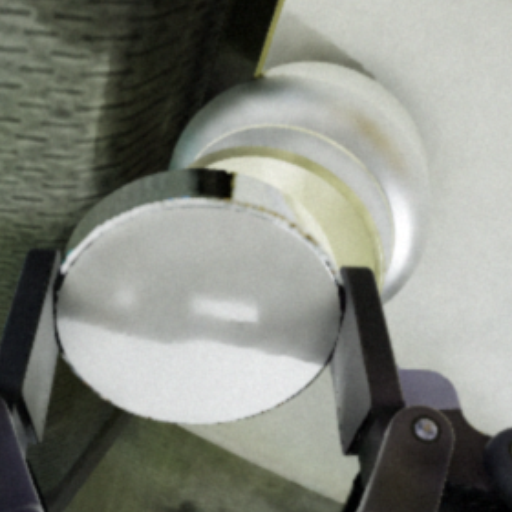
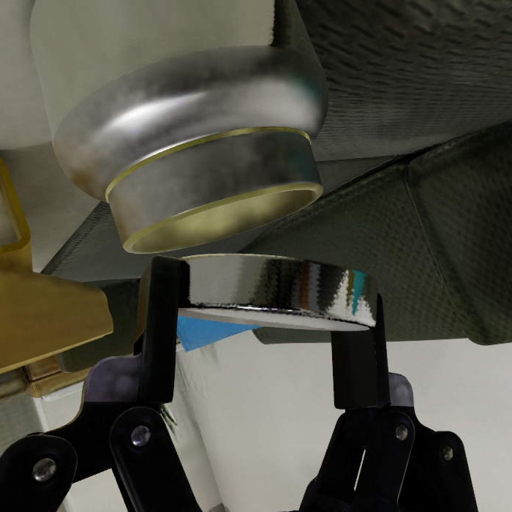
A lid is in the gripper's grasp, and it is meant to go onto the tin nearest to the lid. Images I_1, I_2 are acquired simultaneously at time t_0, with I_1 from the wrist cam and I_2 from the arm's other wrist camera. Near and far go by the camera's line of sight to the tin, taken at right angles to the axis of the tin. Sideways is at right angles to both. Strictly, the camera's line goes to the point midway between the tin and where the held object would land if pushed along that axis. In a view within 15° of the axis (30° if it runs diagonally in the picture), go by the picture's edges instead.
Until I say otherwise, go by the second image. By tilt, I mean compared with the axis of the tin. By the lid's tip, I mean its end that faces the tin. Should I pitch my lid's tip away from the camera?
No.
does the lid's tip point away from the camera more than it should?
yes
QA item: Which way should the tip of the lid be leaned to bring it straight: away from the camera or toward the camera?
The tip should be leaned 9° toward the camera.
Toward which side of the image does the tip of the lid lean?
Right
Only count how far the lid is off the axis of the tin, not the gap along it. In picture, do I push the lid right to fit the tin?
No
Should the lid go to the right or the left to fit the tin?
It should go to the left.
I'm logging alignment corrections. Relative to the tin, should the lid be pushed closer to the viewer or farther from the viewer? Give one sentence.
It should be pushed closer to the viewer.
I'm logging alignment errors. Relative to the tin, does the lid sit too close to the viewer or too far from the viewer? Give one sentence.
It sits too far from the viewer.
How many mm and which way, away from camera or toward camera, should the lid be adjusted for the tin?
4.0 mm toward the camera.
